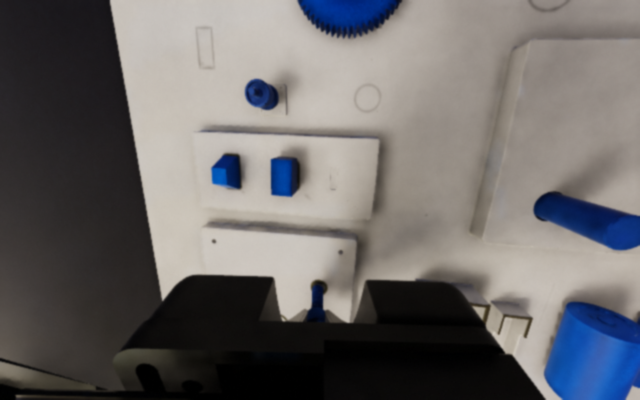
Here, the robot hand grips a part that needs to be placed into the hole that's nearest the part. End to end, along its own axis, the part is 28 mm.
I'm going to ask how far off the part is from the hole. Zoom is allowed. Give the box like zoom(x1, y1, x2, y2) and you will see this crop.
zoom(270, 250, 370, 350)
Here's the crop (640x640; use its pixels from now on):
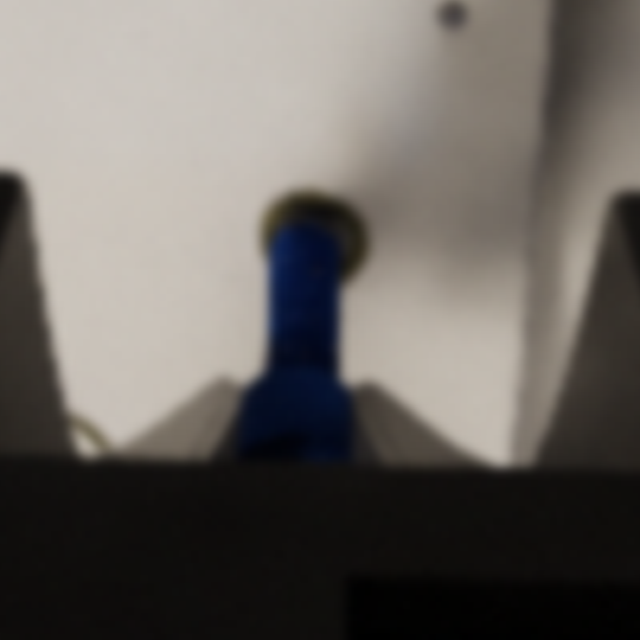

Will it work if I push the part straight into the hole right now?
No. Tilt the part's rear end 6.9° left and 9.0° toward the camera, pivoting on its leading end. Move the part 0.8 mm right. Then push it straight in.
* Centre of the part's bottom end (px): (305, 246)
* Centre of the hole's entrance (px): (313, 240)
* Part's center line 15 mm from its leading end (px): (300, 362)
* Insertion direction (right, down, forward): [0.12, -0.26, 0.96]
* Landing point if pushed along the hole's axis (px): (307, 237)
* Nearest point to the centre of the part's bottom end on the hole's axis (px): (312, 249)
